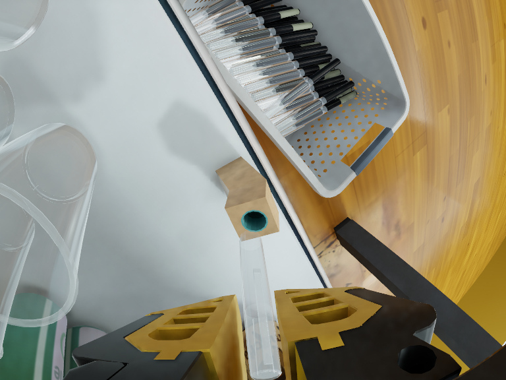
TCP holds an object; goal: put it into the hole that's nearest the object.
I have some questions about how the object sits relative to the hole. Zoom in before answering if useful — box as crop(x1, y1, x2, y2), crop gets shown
crop(170, 190, 310, 330)
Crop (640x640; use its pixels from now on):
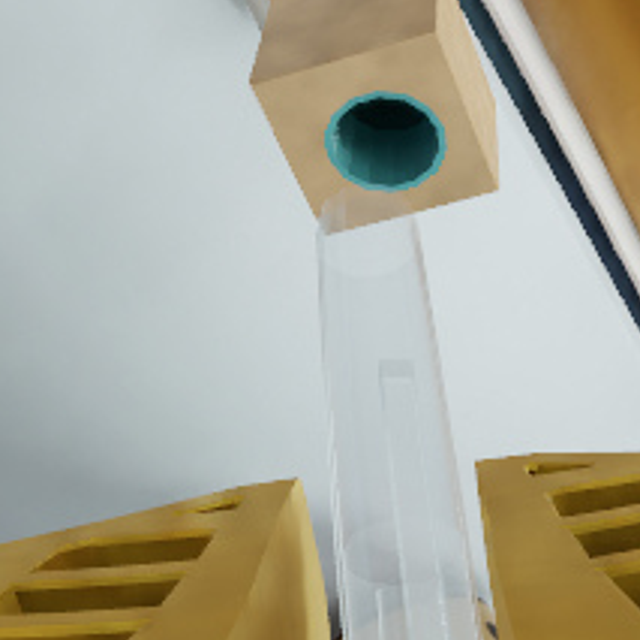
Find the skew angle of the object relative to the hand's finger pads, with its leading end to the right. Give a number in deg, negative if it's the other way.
0
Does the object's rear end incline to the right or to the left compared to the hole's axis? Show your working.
Leading end at (365, 220)
50 mm back along its center line: (409, 600)
If it were straight, that would be at (327, 594)
The difference has a component of 81.7 px to the right
At about 12.24 px/mm, that's 81.7 / 12.24 = 6.7 mm
Its rear end leans asin(6.7 / 50) = 8° that way, so its leading end points to the left
Answer: Right
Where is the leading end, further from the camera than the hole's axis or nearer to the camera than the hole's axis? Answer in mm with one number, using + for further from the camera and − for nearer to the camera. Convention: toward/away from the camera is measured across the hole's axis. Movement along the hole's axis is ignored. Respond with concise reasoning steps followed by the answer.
Leading end at (365, 220), hole at (385, 143)
Gap along the axis ≈ 9.7 mm
Pushed straight in, it lands at (371, 170)
Its miss has a component of 28.1 px further from the camera
Scale that way ≈ 6.87 px/mm
Offset = 28.1 / 6.87 = 4.1 mm
Answer: 4.1
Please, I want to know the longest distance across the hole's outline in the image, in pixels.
107 px
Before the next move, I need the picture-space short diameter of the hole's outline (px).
87 px
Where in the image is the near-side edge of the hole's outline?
(390, 97)
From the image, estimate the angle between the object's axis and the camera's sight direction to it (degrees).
40°
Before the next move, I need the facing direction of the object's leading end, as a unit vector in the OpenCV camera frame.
[-0.08, -0.48, 0.87]
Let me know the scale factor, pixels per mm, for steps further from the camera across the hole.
7.0
